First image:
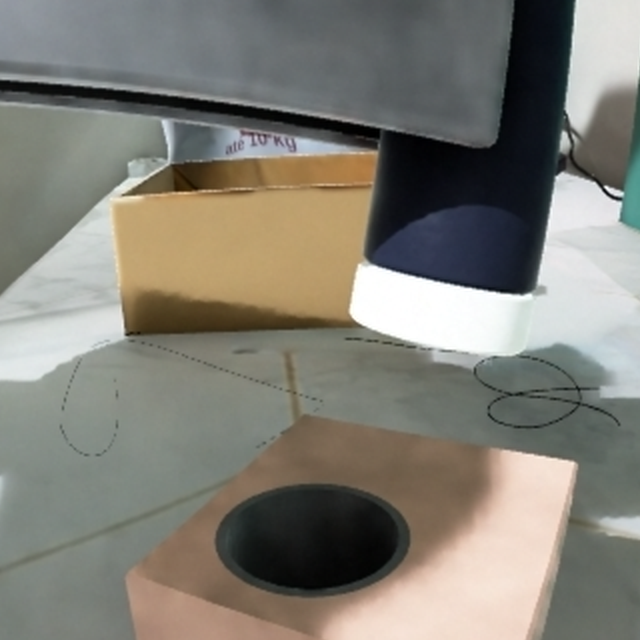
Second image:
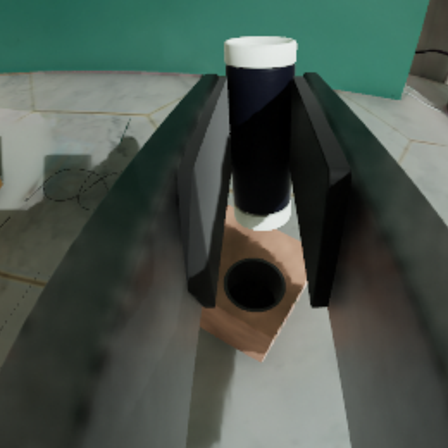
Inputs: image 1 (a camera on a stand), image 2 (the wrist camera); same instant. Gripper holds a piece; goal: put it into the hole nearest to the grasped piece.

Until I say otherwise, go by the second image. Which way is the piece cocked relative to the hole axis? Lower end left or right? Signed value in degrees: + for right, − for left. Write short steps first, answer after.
Lower end at [262, 213]
50 mm back along its center line: [260, 65]
If it were straight, that would be at [287, 79]
The difference has a component of 31.5 px left
At about 3.89 px/mm, that's 31.5 / 3.89 = 8.1 mm
Its tail end leans asin(8.1 / 50) = 9° that way, so its lower end points right
Final answer: +9

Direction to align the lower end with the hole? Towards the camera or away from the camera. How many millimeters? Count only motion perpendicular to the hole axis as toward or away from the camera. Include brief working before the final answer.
The second image: lower end at [262, 213], hole at [254, 283]
The first image: lower end at [437, 332], hole at [312, 534]
Let g be the gap along the axis, d the offset away from the second image's camera, and s the offset to the right in the second image
s ≈ -2.4 mm
In the second image it looks 23.8 mm out along the axis: 0.48 g + 0.88 d + 0.02 s = 23.8
In the first image it looks 20.7 mm out along the axis: 0.81 g - 0.06 d - 0.58 s = 20.7
Solving: g = 24.8 mm, d = 13.6 mm
Final answer: 13.6 mm towards

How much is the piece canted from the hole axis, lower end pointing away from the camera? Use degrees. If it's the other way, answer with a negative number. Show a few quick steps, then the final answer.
If it were straight, the piece would be seen about 41° from end-on
It's seen about 52° from end-on
Its tail end leans 52 - 41 = 11° away from the camera, so its lower end points towards the camera
Final answer: -11
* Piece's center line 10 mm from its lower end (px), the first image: [454, 239]
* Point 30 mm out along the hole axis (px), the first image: [307, 290]
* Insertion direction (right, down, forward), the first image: [0.08, 0.93, 0.35]
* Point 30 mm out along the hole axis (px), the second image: [265, 237]
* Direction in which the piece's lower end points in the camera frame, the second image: [0.00, 0.85, 0.53]
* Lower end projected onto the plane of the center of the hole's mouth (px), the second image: [254, 253]
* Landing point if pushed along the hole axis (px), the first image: [426, 525]

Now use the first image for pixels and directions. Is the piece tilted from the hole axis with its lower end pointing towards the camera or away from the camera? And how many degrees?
9 degrees towards

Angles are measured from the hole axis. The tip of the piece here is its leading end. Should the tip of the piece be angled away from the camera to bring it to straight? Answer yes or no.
yes
